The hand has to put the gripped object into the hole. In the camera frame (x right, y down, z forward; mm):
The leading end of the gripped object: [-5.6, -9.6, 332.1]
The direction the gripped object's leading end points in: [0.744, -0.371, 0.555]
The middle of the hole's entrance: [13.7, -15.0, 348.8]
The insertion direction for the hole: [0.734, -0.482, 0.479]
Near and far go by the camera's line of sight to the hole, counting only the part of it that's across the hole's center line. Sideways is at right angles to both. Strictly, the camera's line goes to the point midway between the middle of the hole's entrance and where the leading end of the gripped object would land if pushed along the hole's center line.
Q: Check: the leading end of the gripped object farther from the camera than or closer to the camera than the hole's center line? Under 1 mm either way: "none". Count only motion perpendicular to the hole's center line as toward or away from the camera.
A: closer
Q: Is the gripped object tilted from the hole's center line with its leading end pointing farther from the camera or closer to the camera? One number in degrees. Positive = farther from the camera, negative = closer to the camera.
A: 5
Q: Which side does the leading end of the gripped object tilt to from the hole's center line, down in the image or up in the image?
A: down
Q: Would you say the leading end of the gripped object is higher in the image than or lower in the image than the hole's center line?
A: higher
